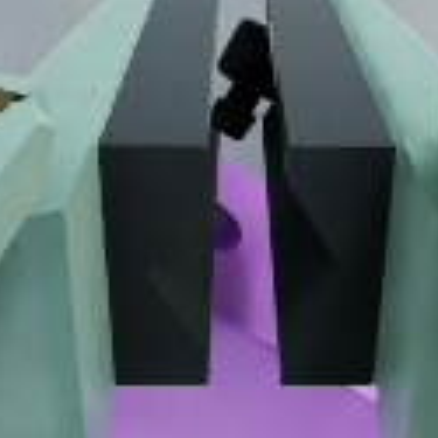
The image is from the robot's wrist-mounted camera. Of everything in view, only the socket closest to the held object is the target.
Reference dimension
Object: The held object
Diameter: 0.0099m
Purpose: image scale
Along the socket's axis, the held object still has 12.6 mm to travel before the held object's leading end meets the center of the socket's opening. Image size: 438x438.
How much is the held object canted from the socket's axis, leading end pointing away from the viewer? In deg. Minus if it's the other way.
-23
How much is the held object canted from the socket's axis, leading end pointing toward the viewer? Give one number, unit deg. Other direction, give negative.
23
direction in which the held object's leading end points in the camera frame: [-0.48, 0.87, 0.08]
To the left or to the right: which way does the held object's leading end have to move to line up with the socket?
right
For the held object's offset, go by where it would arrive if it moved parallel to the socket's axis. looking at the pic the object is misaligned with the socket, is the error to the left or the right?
to the left
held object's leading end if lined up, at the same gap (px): (255, 153)
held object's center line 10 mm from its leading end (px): (261, 63)
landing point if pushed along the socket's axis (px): (178, 201)
